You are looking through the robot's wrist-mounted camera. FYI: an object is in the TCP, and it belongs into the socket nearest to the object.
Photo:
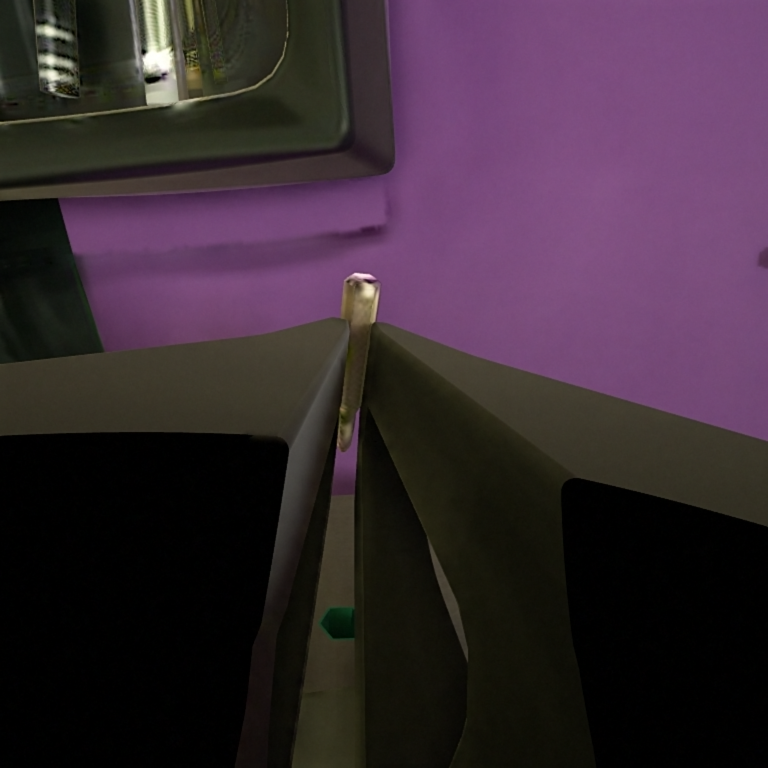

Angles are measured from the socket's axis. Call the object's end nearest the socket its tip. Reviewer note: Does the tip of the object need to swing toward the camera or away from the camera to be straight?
The tip needs to swing 13° toward the camera.
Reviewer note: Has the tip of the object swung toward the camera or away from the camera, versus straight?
The tip has swung 13° away from the camera.
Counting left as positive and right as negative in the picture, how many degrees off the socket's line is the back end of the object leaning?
-2°
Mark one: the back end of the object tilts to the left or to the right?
right
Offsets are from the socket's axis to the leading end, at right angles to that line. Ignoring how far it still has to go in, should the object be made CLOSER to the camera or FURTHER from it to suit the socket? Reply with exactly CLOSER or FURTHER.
CLOSER
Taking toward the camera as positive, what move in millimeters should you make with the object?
2.9 mm
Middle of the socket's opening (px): [343, 622]
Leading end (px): [342, 449]
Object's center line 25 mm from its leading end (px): [359, 308]
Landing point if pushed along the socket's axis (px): [329, 609]
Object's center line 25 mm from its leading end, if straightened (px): [356, 295]
